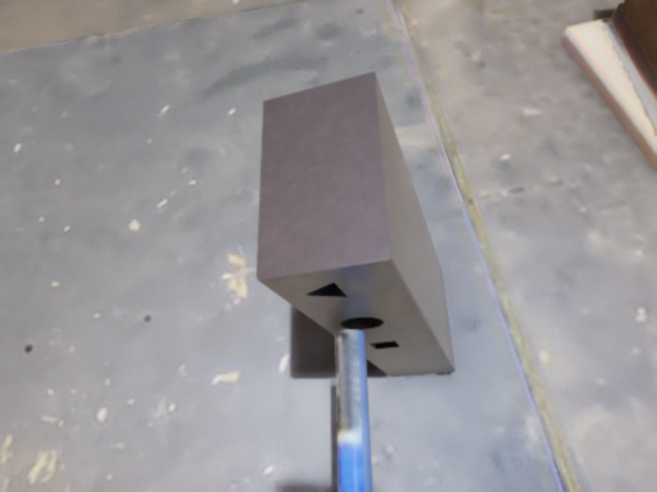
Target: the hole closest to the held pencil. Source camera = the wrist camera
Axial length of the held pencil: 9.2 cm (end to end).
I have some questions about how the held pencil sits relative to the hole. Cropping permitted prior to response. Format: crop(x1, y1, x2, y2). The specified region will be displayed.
crop(280, 280, 460, 460)
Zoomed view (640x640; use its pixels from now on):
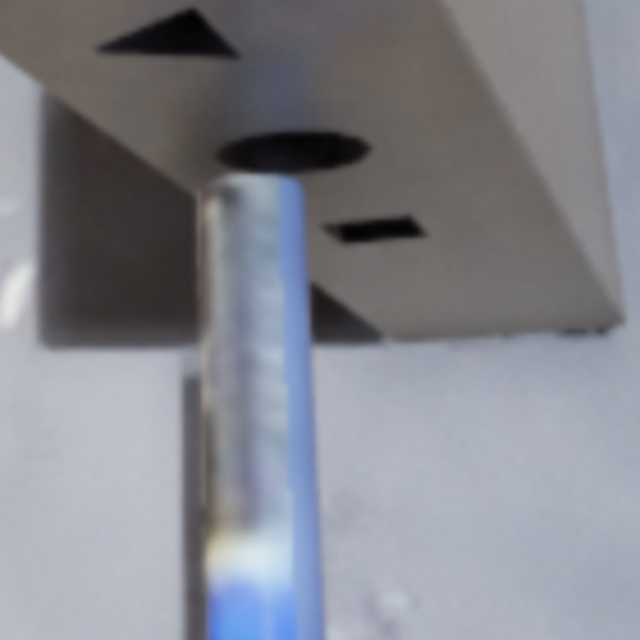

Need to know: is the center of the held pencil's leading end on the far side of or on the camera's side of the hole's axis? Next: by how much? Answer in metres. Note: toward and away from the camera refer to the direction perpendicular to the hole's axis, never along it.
far side, 0.003 m

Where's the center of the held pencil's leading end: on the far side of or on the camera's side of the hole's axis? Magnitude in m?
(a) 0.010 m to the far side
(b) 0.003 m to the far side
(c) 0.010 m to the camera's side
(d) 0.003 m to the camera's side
b

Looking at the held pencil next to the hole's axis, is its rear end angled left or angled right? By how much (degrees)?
left, 0.5°

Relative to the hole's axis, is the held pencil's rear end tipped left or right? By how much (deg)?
left, 0.5°

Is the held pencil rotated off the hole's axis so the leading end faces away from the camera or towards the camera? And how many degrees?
away, 4.8°

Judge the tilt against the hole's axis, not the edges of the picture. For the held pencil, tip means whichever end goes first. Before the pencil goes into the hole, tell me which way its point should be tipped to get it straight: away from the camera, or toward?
Toward
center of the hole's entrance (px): (292, 153)
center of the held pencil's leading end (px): (250, 191)
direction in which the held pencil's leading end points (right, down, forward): [-0.01, -0.87, 0.49]
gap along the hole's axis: 0.002 m
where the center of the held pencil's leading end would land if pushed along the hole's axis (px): (249, 165)
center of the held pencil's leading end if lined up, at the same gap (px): (294, 179)
